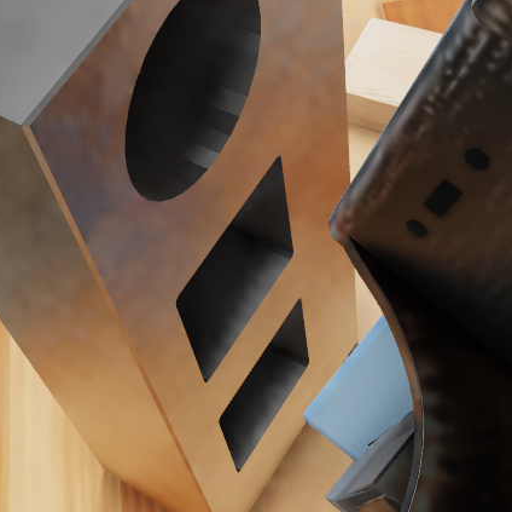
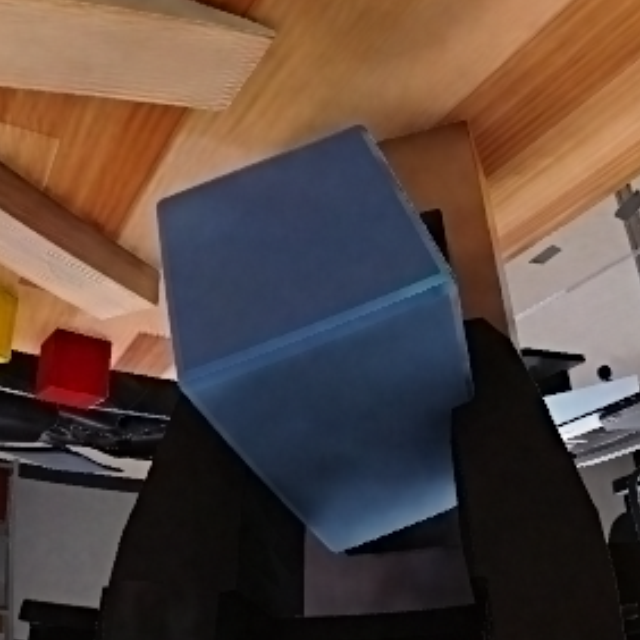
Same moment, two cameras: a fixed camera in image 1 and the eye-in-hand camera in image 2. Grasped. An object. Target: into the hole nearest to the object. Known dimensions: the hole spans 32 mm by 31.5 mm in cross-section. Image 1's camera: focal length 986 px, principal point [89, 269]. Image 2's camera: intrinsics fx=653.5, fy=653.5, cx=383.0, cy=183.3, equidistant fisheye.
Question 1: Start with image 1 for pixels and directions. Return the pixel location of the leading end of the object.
[362, 348]
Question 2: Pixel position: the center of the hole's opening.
[240, 275]
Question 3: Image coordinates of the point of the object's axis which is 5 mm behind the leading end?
[388, 367]
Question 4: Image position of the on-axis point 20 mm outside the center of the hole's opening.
[345, 325]
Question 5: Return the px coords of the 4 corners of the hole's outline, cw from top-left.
[280, 152], [294, 253], [205, 385], [174, 301]
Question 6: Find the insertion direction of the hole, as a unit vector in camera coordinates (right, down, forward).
[-0.78, -0.41, 0.48]
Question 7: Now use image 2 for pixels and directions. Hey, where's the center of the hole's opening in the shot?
[408, 477]
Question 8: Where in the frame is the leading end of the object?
[383, 456]
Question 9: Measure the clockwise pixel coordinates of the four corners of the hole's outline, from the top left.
[334, 418], [470, 395], [490, 539], [345, 555]
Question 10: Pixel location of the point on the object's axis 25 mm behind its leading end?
[353, 394]
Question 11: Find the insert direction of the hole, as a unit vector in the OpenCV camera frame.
[0.29, 0.51, 0.81]
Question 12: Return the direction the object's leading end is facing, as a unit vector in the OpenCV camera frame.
[0.18, 0.71, 0.68]
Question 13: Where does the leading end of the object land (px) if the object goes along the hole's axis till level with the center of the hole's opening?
[416, 471]
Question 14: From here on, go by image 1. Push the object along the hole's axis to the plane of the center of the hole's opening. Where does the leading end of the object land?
[235, 286]
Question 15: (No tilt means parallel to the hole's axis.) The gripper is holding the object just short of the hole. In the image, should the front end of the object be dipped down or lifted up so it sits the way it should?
down
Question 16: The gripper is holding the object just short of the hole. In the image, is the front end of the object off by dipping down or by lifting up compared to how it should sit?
up
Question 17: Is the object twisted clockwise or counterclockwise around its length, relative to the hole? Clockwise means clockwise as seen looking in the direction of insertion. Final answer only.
Counterclockwise
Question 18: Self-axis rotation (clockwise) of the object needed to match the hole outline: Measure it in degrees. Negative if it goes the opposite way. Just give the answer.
+18
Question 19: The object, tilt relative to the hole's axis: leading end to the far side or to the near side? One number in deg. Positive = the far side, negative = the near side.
-9
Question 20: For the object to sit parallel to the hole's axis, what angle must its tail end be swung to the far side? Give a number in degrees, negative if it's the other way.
-9
